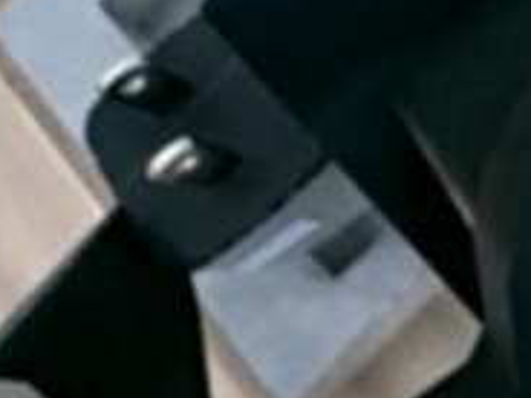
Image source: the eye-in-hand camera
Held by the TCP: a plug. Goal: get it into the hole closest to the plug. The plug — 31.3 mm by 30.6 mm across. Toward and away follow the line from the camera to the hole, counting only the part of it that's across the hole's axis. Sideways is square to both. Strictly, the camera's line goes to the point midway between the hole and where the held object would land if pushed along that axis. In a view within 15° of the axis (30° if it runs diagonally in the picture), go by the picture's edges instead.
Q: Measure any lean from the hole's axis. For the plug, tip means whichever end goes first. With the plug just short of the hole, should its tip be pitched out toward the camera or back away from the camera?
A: Out toward the camera
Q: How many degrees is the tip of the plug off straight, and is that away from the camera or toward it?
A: 3°, away from the camera
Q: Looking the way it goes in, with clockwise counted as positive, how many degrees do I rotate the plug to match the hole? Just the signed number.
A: -8
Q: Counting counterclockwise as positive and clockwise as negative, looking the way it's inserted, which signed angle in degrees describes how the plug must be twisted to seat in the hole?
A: 8°
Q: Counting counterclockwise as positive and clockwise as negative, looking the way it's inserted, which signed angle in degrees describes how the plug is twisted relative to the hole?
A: -8°
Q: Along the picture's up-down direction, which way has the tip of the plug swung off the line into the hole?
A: Upward
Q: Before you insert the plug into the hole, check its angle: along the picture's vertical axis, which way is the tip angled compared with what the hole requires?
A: Up
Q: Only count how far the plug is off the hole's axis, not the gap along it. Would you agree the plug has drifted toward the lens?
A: No
